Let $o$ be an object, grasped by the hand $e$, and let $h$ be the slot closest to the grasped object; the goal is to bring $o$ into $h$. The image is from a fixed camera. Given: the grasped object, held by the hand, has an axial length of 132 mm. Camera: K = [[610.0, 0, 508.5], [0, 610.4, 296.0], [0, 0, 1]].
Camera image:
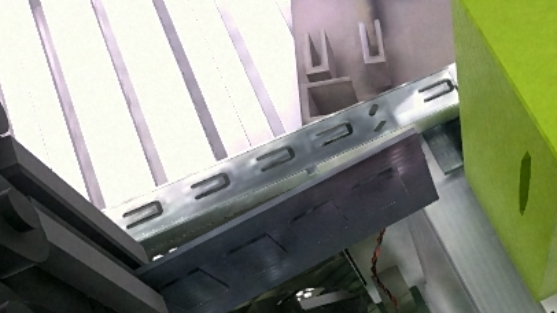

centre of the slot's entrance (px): (524, 186)
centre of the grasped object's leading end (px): (427, 167)
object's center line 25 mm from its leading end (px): (317, 224)
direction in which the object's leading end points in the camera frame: [0.87, -0.48, 0.10]
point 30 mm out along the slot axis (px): (407, 239)
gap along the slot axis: 21 mm
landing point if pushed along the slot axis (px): (517, 128)
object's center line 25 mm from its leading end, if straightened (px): (312, 217)
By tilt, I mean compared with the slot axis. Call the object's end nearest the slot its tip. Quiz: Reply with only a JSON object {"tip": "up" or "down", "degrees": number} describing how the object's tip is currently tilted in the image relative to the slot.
{"tip": "up", "degrees": 3.5}
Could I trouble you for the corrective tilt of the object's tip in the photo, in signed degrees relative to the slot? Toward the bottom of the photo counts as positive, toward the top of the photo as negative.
+3.5°
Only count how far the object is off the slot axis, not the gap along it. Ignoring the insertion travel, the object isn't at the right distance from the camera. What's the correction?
Move it farther from the camera.
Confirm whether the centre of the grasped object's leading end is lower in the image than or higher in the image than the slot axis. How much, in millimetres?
12 mm higher
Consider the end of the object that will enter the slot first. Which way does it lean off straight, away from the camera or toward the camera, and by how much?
Toward the camera, 3.3°
